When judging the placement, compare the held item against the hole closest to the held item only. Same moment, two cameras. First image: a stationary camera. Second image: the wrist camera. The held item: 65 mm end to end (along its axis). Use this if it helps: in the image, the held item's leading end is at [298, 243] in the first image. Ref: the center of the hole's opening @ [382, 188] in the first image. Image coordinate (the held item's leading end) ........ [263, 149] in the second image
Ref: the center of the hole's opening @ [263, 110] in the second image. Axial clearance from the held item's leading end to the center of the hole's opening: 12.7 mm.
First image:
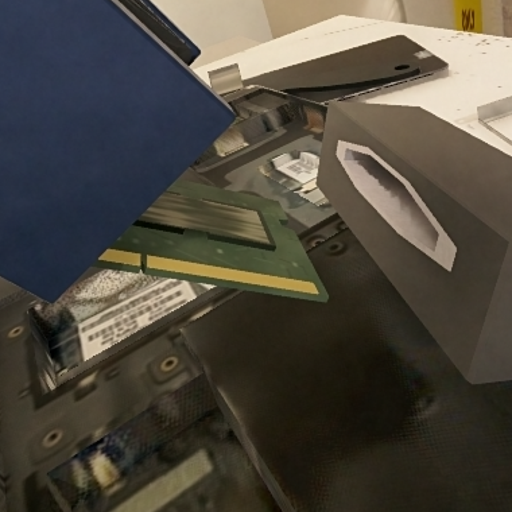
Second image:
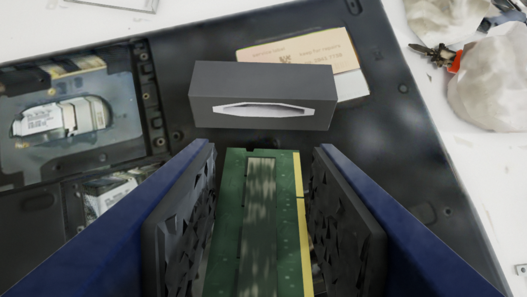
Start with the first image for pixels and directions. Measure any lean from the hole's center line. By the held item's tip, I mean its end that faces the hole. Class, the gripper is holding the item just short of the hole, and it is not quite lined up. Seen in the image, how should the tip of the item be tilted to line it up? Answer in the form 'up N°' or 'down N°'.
up 11°
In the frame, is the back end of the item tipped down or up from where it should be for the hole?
up
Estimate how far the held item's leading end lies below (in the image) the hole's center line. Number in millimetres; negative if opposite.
+8.6
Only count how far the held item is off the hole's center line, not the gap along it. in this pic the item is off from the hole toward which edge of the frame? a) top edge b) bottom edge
b
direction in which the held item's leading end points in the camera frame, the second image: [0.02, -0.66, 0.75]
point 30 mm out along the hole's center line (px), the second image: [263, 174]
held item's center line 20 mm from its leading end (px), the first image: [173, 219]
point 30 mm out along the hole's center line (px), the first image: [191, 186]
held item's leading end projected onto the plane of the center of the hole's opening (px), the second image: [263, 125]
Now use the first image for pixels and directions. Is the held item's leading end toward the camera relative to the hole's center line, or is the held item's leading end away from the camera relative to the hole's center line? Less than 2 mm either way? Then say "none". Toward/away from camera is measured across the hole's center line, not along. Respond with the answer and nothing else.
away
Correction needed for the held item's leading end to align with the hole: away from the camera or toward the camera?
toward
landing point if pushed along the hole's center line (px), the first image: [372, 242]
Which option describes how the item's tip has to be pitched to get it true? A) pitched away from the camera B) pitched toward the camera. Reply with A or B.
B
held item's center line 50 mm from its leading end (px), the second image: [259, 270]
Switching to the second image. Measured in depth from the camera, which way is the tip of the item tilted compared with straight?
Away from the camera
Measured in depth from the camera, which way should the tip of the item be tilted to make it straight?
Toward the camera
